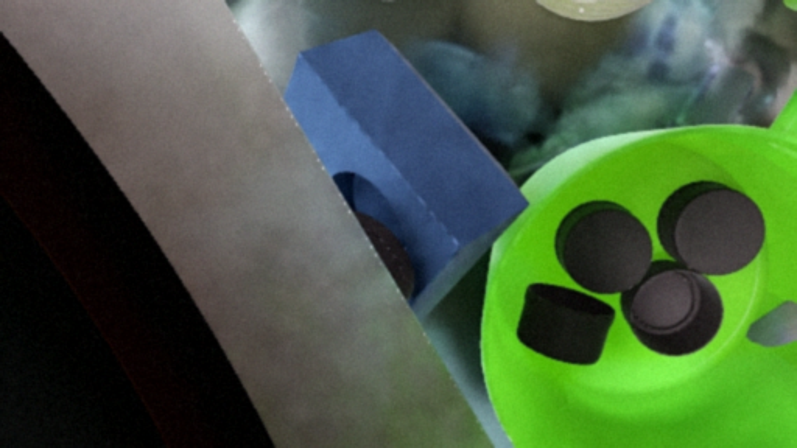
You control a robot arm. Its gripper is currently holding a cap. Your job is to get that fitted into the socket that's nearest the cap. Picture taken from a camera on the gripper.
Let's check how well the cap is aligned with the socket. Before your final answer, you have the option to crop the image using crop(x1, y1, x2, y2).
crop(210, 90, 490, 370)
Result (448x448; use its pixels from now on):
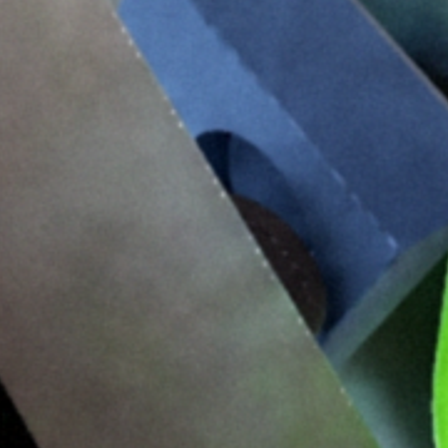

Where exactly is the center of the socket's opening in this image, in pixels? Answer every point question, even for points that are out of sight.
[243, 220]

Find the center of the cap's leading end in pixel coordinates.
[243, 273]

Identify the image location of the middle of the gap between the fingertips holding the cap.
[185, 311]

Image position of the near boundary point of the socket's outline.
[293, 190]

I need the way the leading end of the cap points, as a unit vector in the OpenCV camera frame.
[0.50, -0.50, 0.71]

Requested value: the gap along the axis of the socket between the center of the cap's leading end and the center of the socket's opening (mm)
6.3 mm

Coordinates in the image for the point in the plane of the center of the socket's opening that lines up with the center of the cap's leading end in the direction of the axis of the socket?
[269, 258]

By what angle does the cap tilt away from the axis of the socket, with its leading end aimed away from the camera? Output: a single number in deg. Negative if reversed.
10

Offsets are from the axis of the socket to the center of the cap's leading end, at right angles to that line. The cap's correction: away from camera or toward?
Away from the camera.

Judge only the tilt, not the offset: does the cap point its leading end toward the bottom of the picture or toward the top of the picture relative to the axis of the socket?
up

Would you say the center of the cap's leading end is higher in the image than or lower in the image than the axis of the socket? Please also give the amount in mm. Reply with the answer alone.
lower, 8.2 mm

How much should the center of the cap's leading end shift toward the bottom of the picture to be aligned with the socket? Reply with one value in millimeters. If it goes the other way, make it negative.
-8.2
